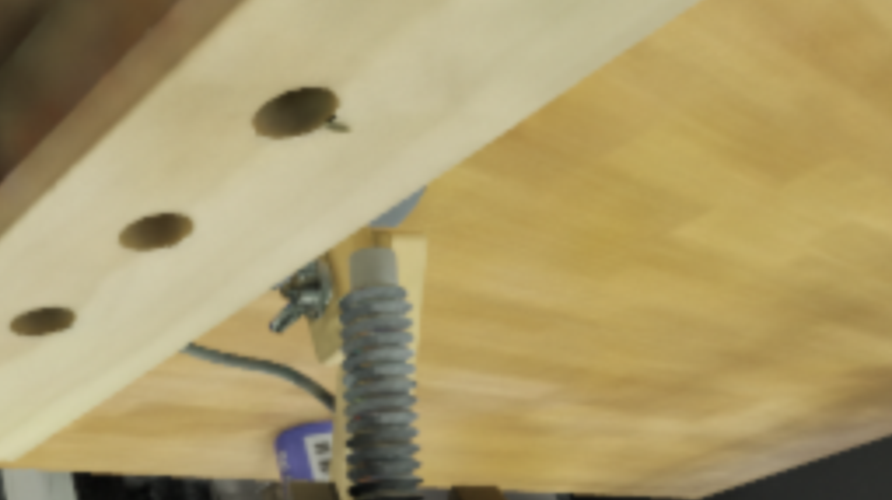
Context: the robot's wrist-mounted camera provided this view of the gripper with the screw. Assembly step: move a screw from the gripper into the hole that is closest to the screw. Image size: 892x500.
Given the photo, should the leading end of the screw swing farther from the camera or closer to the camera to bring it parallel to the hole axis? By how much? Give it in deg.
Farther, 2°
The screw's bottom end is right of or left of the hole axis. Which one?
Right
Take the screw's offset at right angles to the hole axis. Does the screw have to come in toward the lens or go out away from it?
out
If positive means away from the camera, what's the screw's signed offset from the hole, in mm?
-2 mm
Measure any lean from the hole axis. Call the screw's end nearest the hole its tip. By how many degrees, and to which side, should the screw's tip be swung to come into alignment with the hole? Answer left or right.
12 degrees, left
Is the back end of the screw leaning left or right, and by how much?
Left, 12°
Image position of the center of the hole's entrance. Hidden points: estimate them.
(296, 115)
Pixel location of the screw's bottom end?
(372, 254)
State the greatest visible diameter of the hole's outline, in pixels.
90 px
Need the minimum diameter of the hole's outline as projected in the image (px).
47 px
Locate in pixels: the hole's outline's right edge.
(339, 100)
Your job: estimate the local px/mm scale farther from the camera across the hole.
3.2
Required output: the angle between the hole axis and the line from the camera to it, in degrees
59°
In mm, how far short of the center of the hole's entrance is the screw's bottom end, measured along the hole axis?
28 mm
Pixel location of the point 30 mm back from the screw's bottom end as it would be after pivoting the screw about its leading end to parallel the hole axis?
(423, 435)
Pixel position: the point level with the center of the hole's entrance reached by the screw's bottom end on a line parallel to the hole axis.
(328, 98)
